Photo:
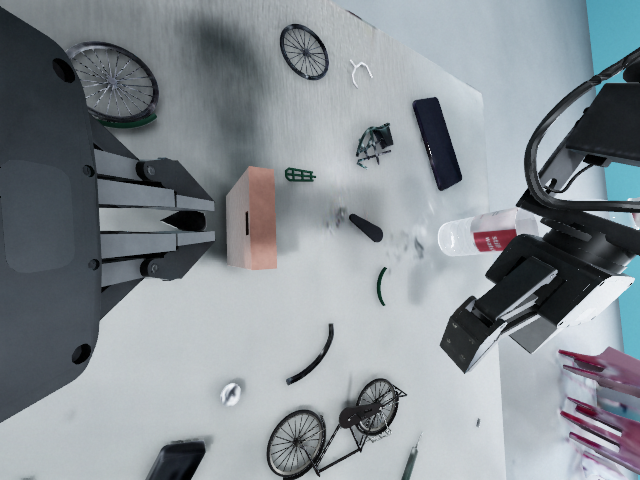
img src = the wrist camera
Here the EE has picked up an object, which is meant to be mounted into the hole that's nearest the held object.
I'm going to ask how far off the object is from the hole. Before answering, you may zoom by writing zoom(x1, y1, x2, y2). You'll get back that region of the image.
zoom(130, 140, 270, 280)
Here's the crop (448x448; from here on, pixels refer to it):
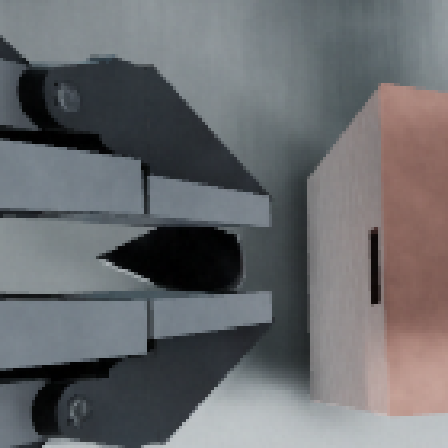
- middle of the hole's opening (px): (374, 266)
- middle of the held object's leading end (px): (243, 262)
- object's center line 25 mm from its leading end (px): (102, 257)
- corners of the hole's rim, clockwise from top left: (369, 231), (378, 226), (380, 303), (371, 305)
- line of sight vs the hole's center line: 77°
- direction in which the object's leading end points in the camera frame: [0.96, 0.01, 0.27]
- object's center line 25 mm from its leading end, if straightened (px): (95, 258)
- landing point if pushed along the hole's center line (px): (377, 265)
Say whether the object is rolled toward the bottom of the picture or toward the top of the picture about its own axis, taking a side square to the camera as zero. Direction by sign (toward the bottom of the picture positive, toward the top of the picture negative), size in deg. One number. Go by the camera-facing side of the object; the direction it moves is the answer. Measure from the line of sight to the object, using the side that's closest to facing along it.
-15
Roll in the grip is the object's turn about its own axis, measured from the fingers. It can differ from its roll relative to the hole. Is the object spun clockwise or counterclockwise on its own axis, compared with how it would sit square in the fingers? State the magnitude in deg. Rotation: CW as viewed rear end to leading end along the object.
counterclockwise, 15°
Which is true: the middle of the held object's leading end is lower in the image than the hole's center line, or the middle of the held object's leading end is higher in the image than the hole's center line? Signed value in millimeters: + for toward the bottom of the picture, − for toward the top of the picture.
-0.3
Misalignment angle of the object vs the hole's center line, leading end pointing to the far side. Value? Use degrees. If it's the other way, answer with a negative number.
-14
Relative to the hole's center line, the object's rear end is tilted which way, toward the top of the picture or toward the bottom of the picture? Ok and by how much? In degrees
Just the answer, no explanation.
0°
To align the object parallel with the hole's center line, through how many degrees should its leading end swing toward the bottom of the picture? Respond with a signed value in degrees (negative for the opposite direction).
0
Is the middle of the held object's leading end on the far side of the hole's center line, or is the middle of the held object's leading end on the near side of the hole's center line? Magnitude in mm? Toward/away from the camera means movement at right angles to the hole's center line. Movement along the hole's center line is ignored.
Hard to tell from this view: probably between 5.0 mm to the near side and 8.0 mm to the far side. I'd look again from closer, or from another side.
